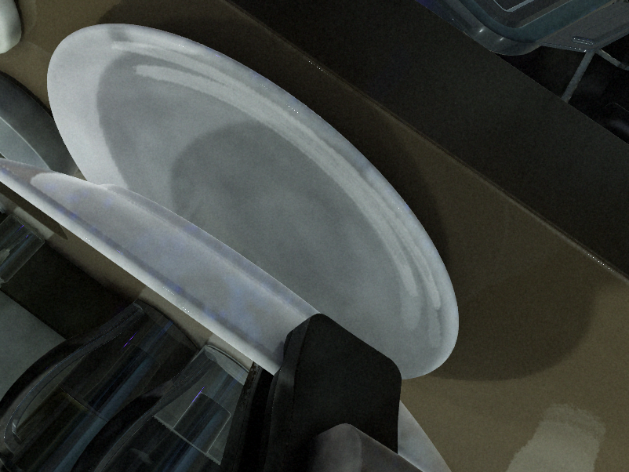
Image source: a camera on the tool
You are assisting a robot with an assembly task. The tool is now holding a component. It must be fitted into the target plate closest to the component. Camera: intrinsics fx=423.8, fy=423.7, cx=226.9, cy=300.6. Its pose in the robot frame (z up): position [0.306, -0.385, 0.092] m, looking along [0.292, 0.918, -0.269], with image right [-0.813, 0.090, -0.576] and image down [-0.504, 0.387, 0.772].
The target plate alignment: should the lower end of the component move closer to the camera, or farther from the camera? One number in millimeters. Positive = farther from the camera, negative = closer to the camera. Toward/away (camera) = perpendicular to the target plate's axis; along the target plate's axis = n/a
17.9
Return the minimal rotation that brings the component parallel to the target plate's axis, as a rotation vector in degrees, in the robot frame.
[11, -2, 0]
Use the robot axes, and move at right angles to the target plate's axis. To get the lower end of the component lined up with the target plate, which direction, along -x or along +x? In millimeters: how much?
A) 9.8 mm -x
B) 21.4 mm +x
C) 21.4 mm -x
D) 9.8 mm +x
B
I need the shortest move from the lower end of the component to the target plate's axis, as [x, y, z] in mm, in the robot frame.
[21.4, 11.5, 0.0]
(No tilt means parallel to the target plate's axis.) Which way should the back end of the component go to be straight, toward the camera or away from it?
Toward the camera, by 11°.
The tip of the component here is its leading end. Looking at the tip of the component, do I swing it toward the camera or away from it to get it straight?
Away
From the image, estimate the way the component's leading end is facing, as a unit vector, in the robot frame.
[-0.04, -0.19, -0.98]
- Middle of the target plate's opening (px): (227, 251)
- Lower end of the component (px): (243, 292)
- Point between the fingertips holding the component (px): (324, 362)
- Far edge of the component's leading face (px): (230, 299)
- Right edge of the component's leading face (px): (377, 387)
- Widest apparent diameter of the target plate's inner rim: 476 px
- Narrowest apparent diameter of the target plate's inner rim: 194 px
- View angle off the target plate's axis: 69°
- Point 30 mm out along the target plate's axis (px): (188, 301)
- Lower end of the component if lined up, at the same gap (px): (206, 279)
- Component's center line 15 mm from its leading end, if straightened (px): (222, 321)
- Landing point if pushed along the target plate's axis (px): (266, 261)
